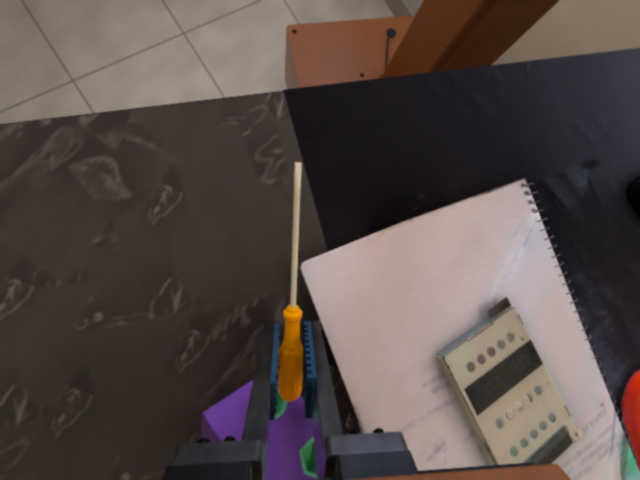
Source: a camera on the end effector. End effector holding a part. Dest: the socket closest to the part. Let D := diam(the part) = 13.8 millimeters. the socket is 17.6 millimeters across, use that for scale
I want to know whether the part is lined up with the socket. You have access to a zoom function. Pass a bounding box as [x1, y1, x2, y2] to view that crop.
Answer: [210, 310, 360, 460]
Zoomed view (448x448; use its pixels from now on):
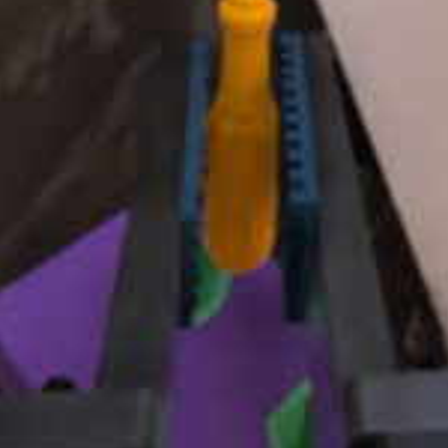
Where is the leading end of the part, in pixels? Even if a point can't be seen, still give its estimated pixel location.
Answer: [239, 257]
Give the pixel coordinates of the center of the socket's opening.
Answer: [177, 277]
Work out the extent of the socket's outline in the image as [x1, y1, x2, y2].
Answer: [133, 239, 220, 318]
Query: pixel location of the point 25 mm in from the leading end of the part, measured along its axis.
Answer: [242, 150]
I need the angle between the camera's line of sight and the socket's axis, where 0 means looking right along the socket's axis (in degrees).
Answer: 37
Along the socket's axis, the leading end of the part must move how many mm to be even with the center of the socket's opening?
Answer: 11.5 mm
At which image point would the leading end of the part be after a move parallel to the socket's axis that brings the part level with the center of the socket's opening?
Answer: [232, 297]
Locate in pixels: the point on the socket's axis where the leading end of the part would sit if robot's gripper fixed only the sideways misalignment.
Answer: [182, 237]
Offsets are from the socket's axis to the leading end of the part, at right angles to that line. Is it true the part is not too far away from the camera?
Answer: Yes
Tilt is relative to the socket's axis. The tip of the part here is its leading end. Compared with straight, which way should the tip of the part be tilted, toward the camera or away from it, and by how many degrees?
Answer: Away from the camera, 6°
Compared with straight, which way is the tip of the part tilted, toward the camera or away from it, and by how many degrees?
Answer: Toward the camera, 6°
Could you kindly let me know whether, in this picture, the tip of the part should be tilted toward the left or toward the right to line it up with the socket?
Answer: The tip should be tilted toward the left.
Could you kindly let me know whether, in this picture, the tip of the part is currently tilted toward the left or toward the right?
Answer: The tip is tilted toward the right.
